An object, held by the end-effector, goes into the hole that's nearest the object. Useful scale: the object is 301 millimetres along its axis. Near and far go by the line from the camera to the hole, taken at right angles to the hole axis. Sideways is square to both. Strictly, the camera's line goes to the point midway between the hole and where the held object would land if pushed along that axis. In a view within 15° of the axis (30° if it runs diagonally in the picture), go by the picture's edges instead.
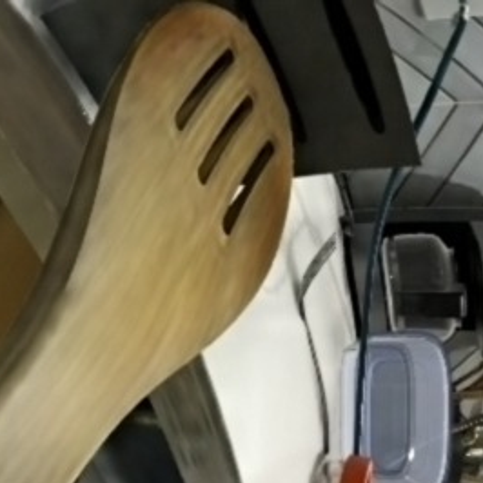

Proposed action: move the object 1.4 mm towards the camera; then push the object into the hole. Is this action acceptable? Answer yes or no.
No. Swing the object's back end 12° right and 7° towards the camera, pivoting on its leading end. Then make that move, and push it straight in.
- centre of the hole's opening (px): x=268, y=65
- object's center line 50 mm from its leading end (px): x=214, y=160
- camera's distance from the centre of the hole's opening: 17.7 cm
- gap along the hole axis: 1.5 mm
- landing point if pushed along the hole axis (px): x=270, y=70
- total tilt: 14°
